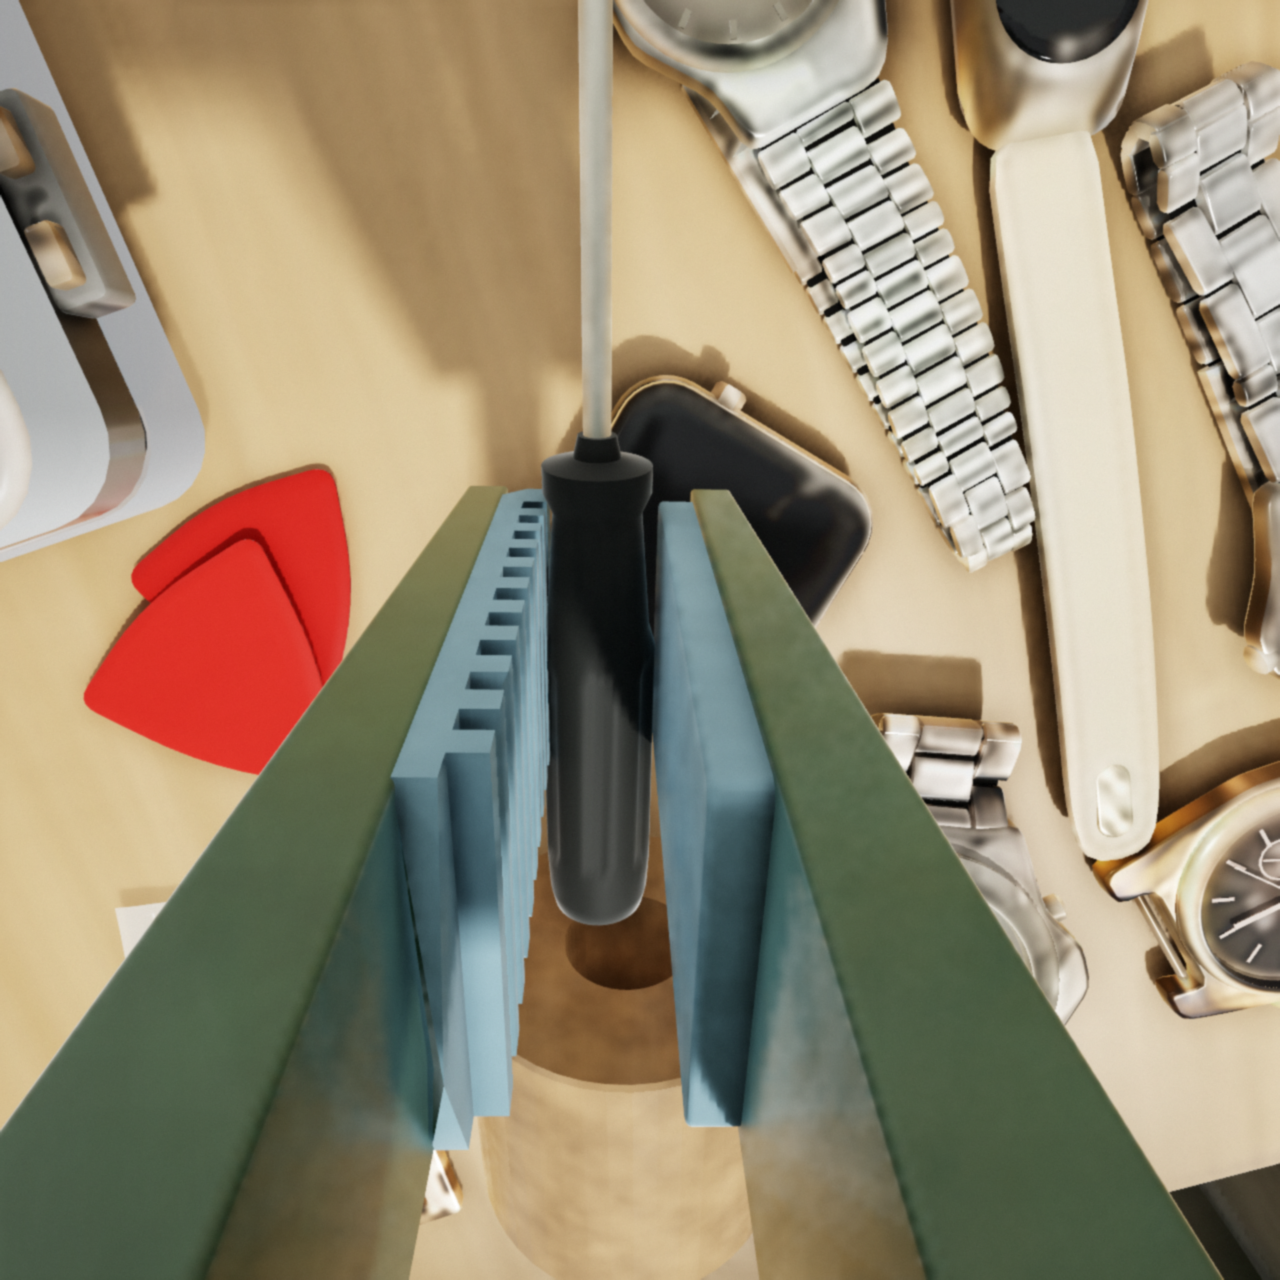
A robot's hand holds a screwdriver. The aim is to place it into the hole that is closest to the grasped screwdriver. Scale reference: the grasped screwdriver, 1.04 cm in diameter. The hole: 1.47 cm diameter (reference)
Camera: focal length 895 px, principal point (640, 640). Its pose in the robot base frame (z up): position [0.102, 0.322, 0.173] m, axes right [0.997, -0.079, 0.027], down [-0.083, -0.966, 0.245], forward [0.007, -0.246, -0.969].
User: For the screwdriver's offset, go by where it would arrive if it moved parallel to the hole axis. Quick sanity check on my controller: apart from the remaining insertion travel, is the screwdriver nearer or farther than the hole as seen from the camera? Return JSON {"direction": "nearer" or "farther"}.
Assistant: {"direction": "nearer"}
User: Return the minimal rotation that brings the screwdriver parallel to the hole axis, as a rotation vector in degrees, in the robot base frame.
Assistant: [-1, 0, 1]
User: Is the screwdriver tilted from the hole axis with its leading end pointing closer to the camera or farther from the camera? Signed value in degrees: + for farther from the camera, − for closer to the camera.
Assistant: +1
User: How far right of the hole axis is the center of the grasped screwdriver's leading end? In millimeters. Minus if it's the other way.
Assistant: -3.1
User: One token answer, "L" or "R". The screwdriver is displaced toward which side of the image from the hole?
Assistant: L
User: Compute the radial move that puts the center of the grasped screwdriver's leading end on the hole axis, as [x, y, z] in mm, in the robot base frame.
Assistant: [3.1, 0.8, -4.8]
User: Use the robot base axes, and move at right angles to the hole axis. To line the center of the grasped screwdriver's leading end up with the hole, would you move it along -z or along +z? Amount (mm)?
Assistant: 4.8 mm -z
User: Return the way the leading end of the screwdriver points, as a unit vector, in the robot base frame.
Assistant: [-0.09, -0.97, -0.23]
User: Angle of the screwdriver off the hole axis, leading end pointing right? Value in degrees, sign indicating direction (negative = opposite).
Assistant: -1
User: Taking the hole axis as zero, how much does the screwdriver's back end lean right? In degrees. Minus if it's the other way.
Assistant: +1
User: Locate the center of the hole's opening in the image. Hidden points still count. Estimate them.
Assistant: (627, 939)
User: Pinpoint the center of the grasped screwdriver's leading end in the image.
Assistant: (598, 900)
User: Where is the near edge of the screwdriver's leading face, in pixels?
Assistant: (598, 933)
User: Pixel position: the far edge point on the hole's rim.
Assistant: (626, 895)
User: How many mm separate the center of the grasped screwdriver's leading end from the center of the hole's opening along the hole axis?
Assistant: 10.6 mm
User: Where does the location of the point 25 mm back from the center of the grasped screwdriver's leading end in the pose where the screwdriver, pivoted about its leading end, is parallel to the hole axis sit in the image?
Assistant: (592, 697)
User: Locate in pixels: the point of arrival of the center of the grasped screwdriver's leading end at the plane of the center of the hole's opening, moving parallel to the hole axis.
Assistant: (601, 973)
